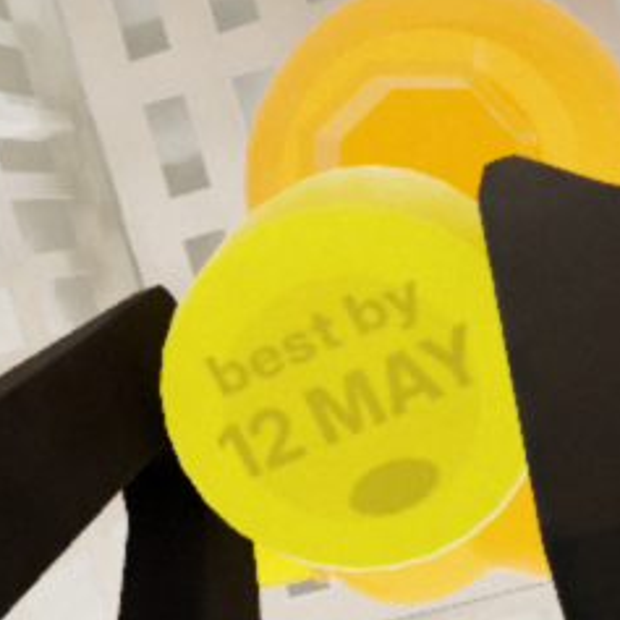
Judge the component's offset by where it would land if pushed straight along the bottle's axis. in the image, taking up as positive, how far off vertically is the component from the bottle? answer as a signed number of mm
-12.5 mm
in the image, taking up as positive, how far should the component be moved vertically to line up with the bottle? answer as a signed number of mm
+12.5 mm
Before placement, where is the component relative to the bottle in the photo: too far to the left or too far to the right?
It's too far to the left.
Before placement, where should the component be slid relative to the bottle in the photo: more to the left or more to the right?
It should be slid more to the right.
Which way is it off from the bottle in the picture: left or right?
Left
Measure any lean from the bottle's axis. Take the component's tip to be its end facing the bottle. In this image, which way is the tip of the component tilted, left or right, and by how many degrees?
Left, 3 degrees
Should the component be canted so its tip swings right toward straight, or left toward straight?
Right
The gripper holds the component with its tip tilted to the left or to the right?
The tip is tilted to the left.
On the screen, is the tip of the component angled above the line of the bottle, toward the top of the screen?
Yes
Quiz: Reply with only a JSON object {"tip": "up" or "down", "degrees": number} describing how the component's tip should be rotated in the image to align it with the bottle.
{"tip": "down", "degrees": 10}
